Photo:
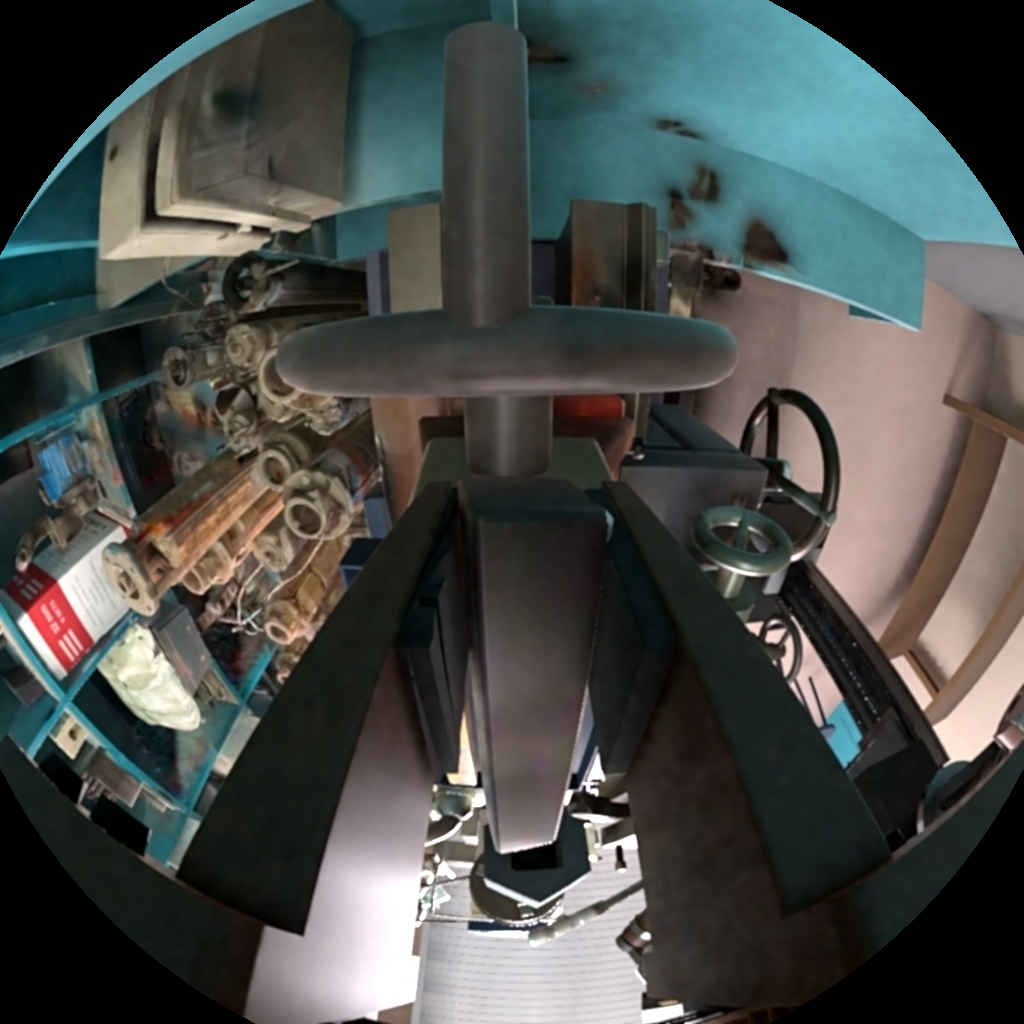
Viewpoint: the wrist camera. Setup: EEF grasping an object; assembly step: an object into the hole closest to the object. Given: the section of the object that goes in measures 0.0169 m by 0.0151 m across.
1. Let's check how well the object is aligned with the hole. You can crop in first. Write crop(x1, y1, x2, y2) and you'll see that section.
crop(410, 670, 630, 890)
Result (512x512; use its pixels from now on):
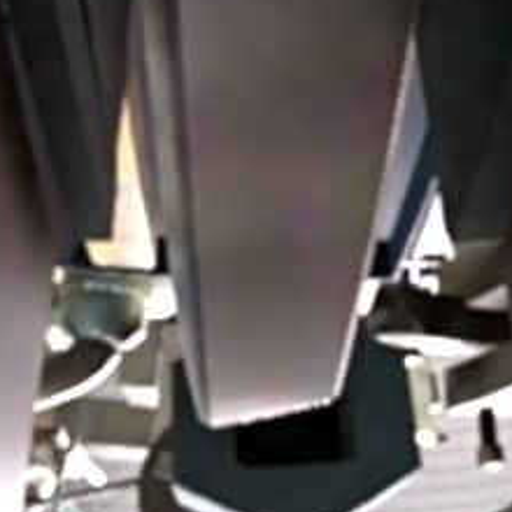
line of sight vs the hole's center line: 13 degrees
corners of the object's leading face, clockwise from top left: [176, 328], [306, 302], [341, 400], [202, 431]
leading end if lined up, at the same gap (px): [308, 365]
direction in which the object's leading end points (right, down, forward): [-0.01, 0.93, 0.37]

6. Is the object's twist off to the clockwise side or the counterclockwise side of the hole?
counterclockwise

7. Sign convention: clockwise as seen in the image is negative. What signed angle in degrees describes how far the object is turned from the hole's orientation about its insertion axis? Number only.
11
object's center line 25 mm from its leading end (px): [262, 277]

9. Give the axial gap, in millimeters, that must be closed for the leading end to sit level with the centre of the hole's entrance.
Unclear from nearly end-on: probably 31 to 48 mm. A look from the side would settle it.
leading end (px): [256, 365]
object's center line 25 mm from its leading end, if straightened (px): [261, 304]

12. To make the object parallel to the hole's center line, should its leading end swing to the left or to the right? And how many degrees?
0 degrees

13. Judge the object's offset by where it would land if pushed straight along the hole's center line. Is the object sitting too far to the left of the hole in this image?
Yes

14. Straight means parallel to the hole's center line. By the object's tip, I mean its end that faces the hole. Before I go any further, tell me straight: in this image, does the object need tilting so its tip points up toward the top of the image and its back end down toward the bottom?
Yes
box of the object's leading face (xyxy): [176, 302, 341, 431]
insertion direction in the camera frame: [0.00, 0.88, 0.48]
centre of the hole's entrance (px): [294, 418]
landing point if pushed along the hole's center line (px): [252, 418]
